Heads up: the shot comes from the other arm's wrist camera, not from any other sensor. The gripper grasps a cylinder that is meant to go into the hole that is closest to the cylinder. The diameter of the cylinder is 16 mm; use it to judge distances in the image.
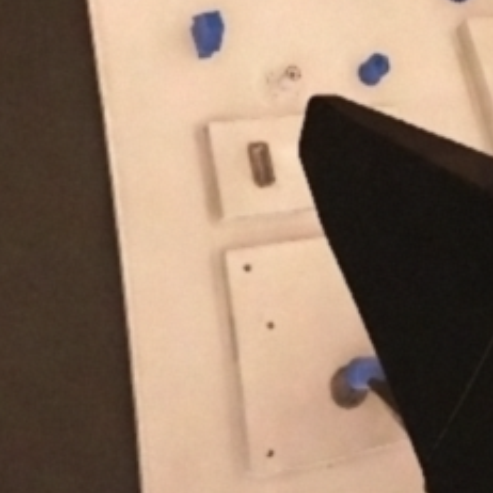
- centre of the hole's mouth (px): x=349, y=387
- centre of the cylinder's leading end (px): x=359, y=372
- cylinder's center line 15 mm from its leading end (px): x=373, y=372
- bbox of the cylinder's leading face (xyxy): [344, 356, 374, 388]
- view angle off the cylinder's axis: 24.8°
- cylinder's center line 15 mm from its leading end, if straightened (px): x=374, y=369
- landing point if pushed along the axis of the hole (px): x=354, y=373
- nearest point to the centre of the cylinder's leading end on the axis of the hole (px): x=354, y=386
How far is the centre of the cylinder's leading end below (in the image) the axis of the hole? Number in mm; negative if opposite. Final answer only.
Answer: -6.4
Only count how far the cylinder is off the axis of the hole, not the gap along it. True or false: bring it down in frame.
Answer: True
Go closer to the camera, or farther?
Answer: Closer.
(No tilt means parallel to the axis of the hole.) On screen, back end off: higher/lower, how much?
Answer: Lower, 4.0°
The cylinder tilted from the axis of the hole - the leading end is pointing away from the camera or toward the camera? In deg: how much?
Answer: 3.6° away
